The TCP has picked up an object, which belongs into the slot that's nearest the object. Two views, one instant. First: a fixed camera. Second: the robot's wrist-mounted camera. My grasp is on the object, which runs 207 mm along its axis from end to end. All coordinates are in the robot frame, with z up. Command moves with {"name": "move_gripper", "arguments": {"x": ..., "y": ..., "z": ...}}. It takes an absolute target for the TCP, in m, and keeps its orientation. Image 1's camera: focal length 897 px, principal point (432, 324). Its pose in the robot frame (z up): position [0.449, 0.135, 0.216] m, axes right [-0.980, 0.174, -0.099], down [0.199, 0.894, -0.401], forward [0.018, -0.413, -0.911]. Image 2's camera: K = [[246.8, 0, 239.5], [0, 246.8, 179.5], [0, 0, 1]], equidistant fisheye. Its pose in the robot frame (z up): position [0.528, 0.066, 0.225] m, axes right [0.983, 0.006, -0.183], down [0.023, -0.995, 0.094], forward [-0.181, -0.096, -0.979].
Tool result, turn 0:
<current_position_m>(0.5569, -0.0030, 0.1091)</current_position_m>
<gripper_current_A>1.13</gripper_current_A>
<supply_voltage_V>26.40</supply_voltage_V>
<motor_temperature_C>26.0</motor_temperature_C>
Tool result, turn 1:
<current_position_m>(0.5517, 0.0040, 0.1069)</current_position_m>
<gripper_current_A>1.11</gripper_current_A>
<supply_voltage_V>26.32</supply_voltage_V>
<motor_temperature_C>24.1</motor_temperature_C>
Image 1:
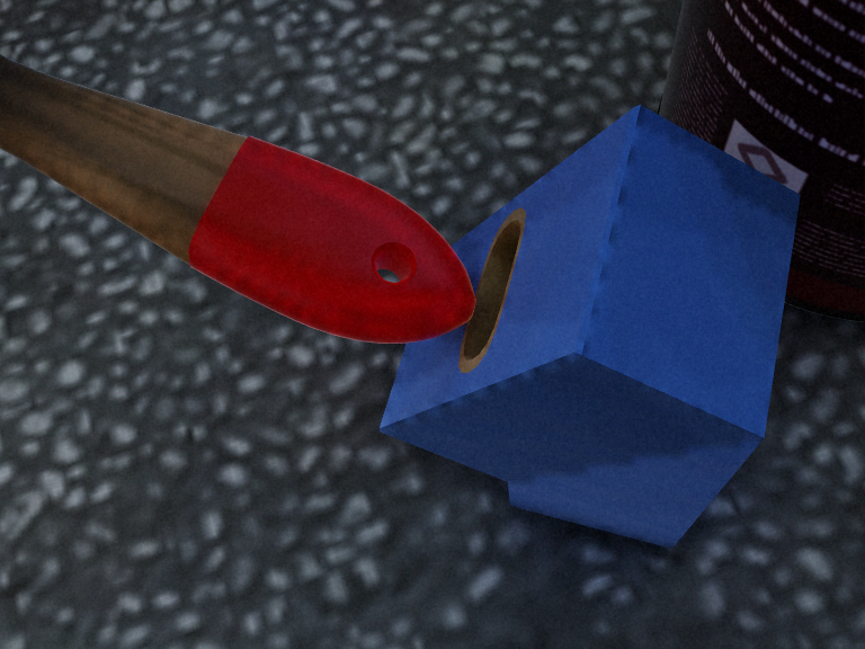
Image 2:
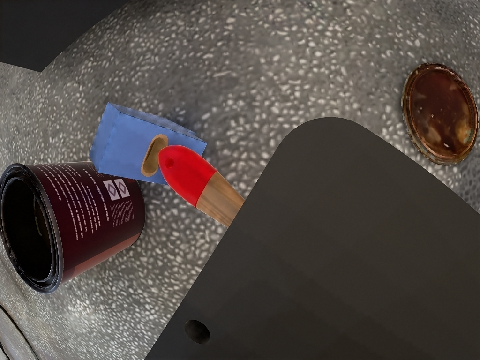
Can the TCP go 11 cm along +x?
{"name": "move_gripper", "arguments": {"x": 0.6617, "y": 0.0040, "z": 0.1069}}
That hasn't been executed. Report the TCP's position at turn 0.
(0.5569, -0.0030, 0.1091)
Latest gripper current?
1.11 A
